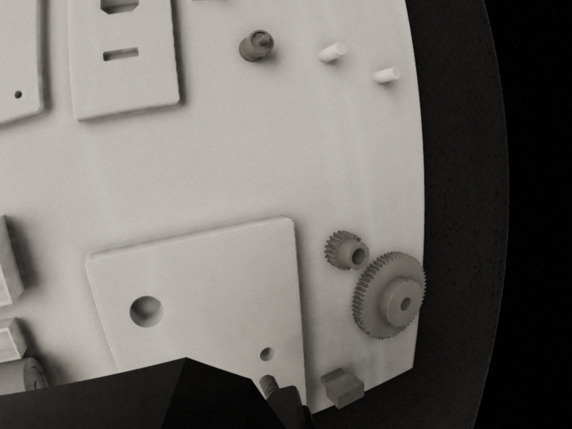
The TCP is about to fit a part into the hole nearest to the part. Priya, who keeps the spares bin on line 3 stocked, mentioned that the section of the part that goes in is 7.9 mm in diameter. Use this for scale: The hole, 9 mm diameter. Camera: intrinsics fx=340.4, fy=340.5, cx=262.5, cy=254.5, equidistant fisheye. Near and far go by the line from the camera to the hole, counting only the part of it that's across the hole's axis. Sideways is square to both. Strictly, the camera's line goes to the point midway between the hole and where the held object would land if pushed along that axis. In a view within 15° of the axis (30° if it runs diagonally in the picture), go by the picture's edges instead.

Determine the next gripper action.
Tilt the part's rear end 5.9 degrees right, pivoting on its leading end. Move the part 8.4 mm right and 6.3 mm to the far side. Then guide it straight in.
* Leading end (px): [266, 380]
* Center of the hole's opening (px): [267, 354]
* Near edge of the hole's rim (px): [264, 349]
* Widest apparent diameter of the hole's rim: 16 px
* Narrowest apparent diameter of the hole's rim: 12 px
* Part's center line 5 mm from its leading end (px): [269, 386]
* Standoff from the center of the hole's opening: 25.2 mm
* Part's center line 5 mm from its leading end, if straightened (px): [270, 386]
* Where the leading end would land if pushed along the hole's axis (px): [250, 355]
